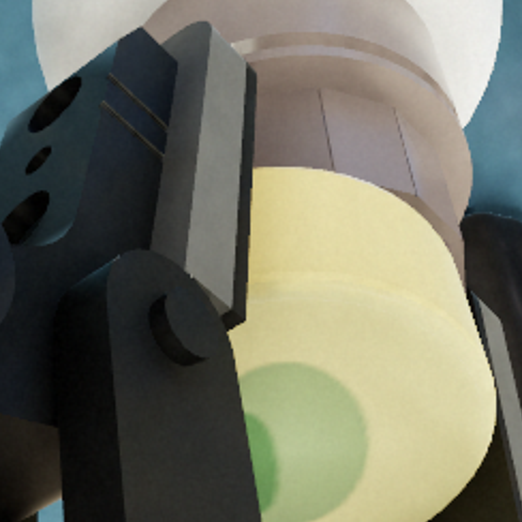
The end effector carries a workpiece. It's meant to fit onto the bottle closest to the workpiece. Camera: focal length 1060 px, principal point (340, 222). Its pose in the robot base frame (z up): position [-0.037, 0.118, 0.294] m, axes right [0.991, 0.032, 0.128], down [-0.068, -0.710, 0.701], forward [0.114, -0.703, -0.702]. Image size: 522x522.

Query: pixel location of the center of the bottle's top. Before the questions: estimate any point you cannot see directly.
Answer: (310, 295)
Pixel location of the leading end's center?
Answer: (271, 318)
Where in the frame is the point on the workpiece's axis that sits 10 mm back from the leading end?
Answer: (279, 387)
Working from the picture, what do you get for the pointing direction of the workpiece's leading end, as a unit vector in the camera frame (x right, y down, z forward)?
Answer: [-0.13, -0.61, 0.79]
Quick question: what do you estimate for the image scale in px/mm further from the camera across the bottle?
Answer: 6.1
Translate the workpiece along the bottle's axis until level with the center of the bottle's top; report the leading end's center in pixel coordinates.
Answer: (269, 299)
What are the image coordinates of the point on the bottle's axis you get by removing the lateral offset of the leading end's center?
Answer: (313, 313)
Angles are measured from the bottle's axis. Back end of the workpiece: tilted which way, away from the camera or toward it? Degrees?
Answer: Toward the camera, 7.3°
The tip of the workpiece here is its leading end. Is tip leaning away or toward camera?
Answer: away
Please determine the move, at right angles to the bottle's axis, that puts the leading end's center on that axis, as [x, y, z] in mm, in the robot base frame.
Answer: [4.5, 0.2, 0.0]
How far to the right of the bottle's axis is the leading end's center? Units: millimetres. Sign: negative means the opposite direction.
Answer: -4
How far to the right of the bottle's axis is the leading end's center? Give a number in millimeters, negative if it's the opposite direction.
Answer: -4
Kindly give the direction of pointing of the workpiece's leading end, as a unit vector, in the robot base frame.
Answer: [0.00, -0.13, -0.99]
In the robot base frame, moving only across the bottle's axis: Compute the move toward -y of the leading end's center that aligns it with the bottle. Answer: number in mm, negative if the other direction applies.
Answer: 0
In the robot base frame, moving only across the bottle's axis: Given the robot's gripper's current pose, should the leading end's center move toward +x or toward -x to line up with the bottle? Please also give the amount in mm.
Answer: +x, 4 mm
